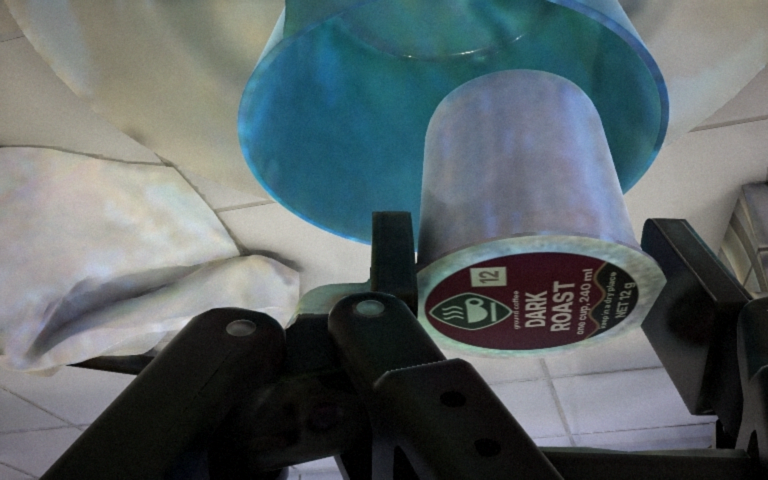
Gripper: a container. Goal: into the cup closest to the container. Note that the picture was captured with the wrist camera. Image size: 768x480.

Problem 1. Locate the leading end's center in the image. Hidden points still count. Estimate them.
[510, 120]
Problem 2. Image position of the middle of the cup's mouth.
[449, 147]
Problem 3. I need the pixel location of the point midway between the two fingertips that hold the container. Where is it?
[520, 254]
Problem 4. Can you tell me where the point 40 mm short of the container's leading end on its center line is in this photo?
[526, 279]
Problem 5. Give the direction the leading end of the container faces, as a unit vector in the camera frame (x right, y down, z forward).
[0.00, -0.85, 0.53]
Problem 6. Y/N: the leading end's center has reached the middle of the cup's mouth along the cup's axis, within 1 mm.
yes
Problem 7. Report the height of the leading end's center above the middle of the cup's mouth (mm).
0.8 mm
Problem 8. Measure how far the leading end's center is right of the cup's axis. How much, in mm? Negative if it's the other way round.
13.9
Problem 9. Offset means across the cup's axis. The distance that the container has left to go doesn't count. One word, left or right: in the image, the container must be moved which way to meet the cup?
left
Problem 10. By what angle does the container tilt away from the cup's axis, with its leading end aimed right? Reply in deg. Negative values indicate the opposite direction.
-1
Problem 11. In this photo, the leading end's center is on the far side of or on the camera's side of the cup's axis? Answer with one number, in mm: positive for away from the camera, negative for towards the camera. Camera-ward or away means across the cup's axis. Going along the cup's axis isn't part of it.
-9.1
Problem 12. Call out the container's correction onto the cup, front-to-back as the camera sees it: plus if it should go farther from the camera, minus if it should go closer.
+9.1 mm
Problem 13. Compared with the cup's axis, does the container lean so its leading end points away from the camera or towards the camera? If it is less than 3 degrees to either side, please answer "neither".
neither
